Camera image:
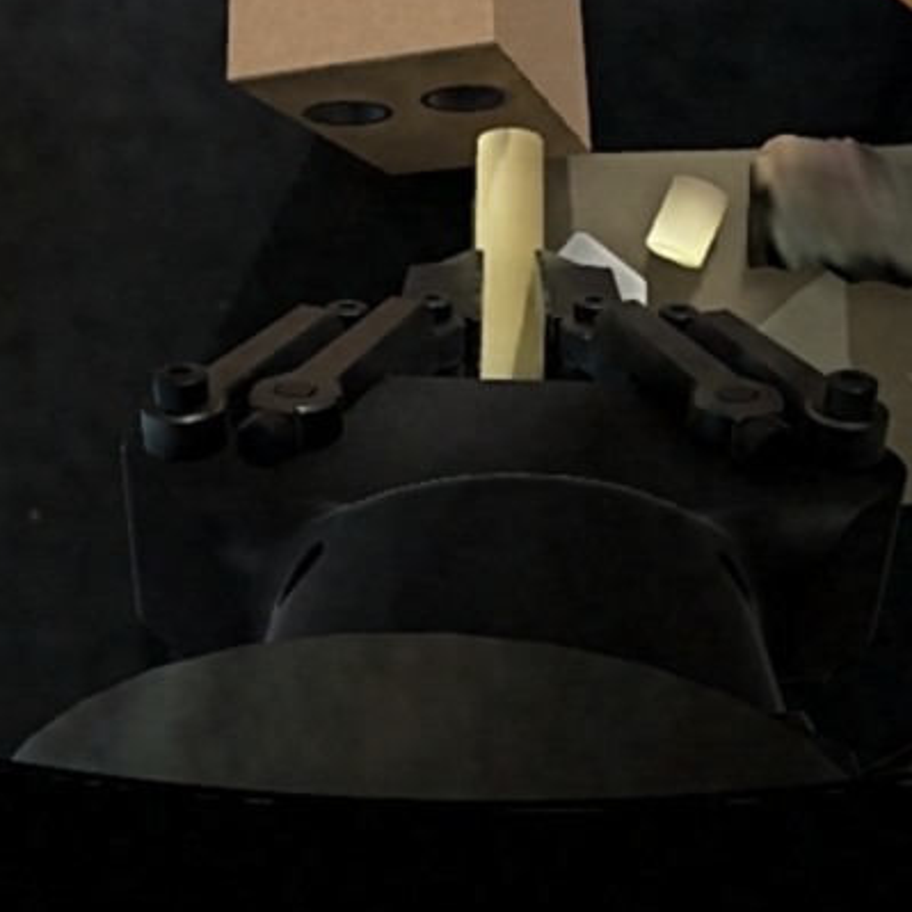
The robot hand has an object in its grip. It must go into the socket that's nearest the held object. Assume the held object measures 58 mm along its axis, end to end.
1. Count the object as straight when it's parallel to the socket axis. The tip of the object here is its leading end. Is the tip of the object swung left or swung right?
It's swung right.
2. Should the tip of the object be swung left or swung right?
It should be swung left.
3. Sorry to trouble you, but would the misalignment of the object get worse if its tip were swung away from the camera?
Yes
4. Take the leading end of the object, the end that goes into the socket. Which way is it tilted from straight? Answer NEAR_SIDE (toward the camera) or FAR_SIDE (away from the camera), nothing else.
FAR_SIDE
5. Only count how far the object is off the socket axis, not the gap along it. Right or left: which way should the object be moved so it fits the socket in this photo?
left
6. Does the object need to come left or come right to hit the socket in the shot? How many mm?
Left, 8.9 mm
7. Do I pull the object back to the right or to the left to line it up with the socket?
left
